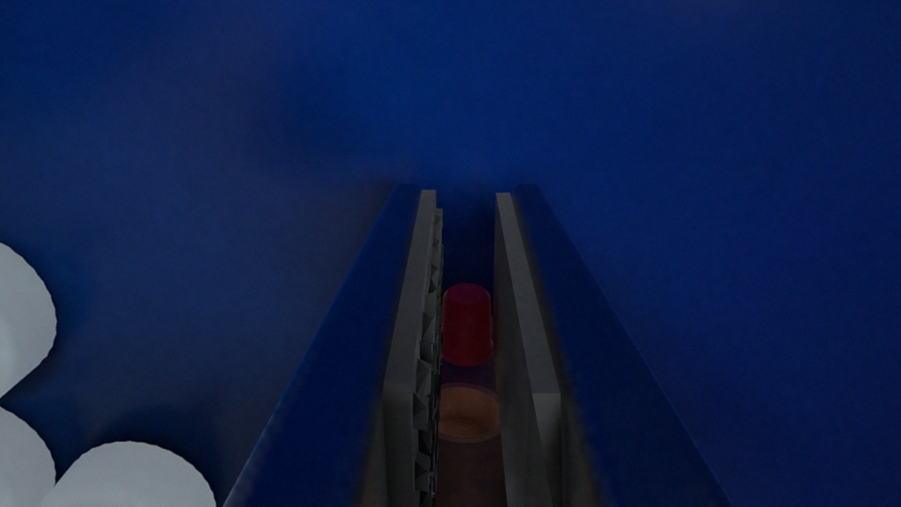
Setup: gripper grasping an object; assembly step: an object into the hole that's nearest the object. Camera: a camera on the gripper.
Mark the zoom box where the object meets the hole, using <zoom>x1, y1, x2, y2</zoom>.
<zoom>330, 250, 550, 470</zoom>
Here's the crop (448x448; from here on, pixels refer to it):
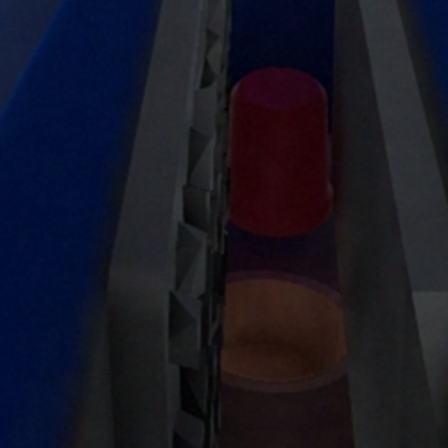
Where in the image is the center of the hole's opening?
(268, 327)
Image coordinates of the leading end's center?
(277, 202)
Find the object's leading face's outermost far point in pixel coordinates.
(279, 171)
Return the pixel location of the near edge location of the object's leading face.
(275, 236)
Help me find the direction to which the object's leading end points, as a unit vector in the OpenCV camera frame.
[0.00, 0.89, 0.45]
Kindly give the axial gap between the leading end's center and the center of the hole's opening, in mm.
5 mm
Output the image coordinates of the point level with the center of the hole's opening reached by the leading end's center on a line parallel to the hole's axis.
(272, 263)
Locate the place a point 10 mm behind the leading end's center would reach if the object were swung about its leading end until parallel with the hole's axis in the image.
(287, 83)
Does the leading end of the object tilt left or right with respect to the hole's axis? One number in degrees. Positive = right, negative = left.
3
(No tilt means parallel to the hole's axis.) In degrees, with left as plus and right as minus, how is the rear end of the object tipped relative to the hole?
+3°
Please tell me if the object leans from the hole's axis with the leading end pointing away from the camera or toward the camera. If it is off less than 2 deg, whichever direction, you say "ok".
away
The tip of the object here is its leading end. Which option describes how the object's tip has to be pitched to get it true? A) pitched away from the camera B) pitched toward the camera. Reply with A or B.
B
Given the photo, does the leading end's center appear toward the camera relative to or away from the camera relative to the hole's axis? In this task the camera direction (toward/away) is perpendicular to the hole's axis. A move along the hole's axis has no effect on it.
away
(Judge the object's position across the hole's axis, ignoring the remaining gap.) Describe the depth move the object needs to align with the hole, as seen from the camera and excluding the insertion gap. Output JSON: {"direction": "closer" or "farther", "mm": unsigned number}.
{"direction": "closer", "mm": 8}
